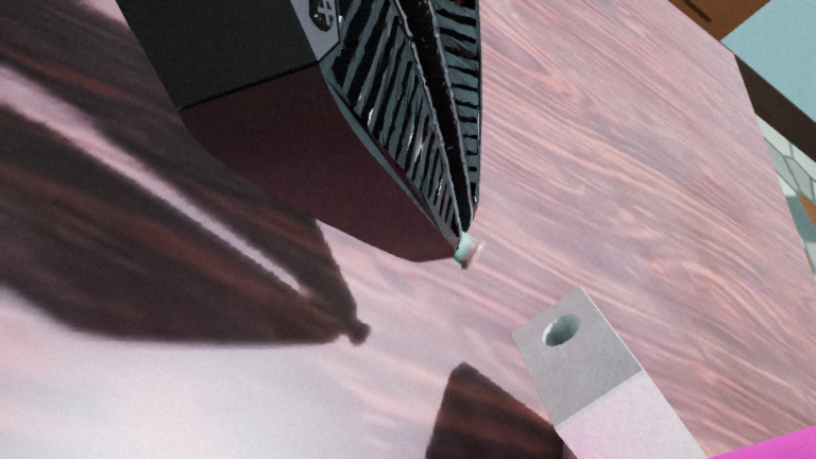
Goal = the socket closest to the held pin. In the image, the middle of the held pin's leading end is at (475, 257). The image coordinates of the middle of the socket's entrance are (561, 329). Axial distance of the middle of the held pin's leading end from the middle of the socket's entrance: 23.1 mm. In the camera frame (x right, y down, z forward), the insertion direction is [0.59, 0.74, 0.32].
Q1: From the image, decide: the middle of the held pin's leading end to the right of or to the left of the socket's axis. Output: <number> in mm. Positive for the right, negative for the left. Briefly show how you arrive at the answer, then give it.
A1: Leading end at (475, 257), socket at (561, 329)
Gap along the axis ≈ 23.1 mm
Pushed straight in, it lands at (538, 337)
Its miss has a component of 22.8 px to the left
Scale that way ≈ 4.86 px/mm
Offset = 22.8 / 4.86 = 4.7 mm
So: -4.7
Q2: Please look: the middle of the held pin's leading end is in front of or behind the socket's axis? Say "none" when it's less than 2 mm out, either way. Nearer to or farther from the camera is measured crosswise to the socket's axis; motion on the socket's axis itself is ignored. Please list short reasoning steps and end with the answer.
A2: Leading end at (475, 257), socket at (561, 329)
Gap along the axis ≈ 23.1 mm
Pushed straight in, it lands at (538, 337)
Its miss has a component of 7.3 px away from the viewer
Scale that way ≈ 2.69 px/mm
Offset = 7.3 / 2.69 = 2.7 mm
So: Behind
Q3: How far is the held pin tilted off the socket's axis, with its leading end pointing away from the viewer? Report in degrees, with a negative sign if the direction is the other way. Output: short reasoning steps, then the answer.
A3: If it were straight, the held pin would be seen about 66° from end-on
It's seen about 84° from end-on
Its back end leans 84 - 66 = 18° away from the viewer, so its leading end points toward the viewer
So: -18
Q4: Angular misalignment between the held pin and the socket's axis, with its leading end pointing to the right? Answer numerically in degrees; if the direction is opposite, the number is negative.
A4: +19
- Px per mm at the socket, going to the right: 4.9
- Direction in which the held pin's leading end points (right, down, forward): [0.83, 0.55, -0.01]
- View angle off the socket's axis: 57°
